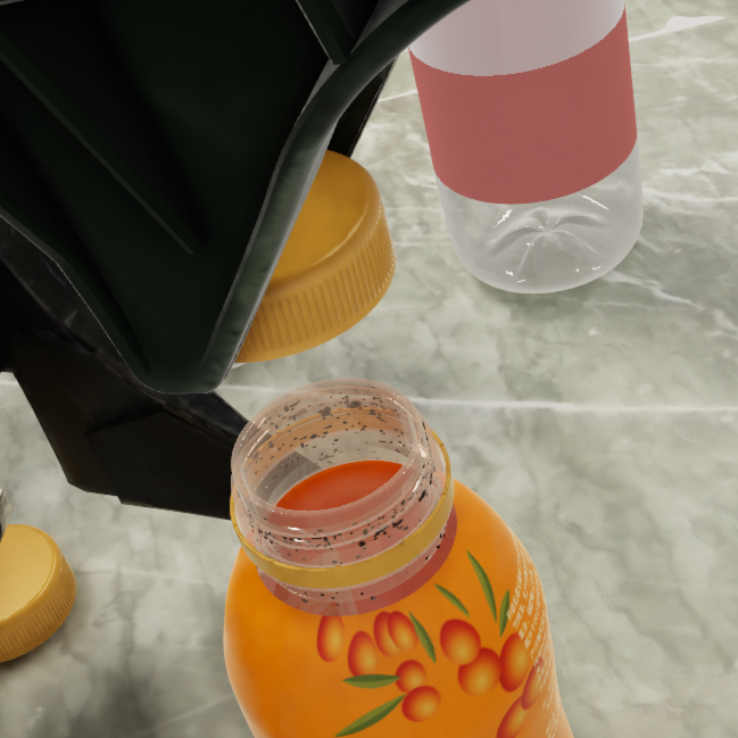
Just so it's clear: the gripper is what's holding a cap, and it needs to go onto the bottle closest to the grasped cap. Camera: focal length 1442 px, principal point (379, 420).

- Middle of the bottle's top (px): (325, 443)
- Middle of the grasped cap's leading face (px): (272, 280)
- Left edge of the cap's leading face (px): (150, 316)
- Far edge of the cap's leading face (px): (251, 214)
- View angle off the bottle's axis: 48 degrees
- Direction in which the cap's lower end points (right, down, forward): [0.19, 0.72, 0.66]
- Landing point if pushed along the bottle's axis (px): (321, 433)
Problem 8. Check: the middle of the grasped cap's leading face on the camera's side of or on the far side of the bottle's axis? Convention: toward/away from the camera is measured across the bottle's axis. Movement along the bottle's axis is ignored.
Far side
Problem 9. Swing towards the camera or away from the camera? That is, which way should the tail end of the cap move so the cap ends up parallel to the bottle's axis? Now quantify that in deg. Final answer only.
0 degrees
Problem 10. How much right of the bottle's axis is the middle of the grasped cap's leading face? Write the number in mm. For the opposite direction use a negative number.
-0.2
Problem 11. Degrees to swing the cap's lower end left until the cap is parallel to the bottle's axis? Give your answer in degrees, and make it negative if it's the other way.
-1
